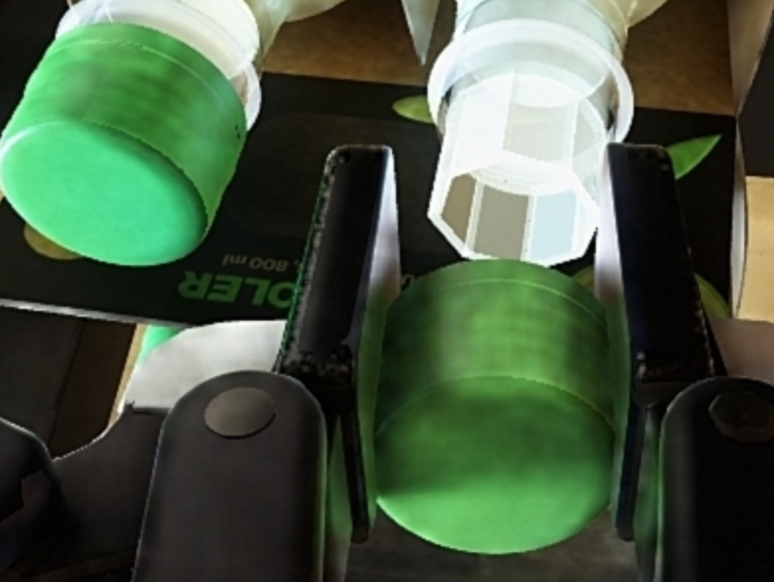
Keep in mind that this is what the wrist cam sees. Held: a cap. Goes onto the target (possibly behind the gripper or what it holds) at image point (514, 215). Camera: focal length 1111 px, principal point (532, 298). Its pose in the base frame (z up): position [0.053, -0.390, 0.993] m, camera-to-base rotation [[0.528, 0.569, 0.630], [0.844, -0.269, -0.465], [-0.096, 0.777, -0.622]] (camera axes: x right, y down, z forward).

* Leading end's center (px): (497, 353)
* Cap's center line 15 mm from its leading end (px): (494, 458)
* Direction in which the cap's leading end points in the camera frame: [-0.01, -0.63, 0.77]
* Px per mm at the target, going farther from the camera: 5.8
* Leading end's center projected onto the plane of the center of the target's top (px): (516, 217)
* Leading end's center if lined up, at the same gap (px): (494, 351)
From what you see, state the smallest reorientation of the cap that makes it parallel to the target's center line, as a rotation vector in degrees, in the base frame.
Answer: [11, 7, 0]
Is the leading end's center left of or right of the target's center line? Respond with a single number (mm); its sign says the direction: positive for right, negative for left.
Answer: 0
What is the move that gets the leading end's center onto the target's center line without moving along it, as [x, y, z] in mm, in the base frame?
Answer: [-0.5, 0.0, 0.0]
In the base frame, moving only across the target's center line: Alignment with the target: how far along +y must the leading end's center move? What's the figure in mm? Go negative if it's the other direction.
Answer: 0
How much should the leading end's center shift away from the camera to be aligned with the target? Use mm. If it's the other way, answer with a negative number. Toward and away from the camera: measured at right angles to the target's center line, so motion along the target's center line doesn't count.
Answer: 0
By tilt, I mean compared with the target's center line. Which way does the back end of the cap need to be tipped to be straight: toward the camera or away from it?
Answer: The back end needs to be tipped away from the camera.
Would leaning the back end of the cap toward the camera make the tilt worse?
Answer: Yes
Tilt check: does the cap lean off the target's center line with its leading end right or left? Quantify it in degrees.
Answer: Left, 5°
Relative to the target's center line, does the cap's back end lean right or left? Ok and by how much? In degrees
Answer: Right, 5°
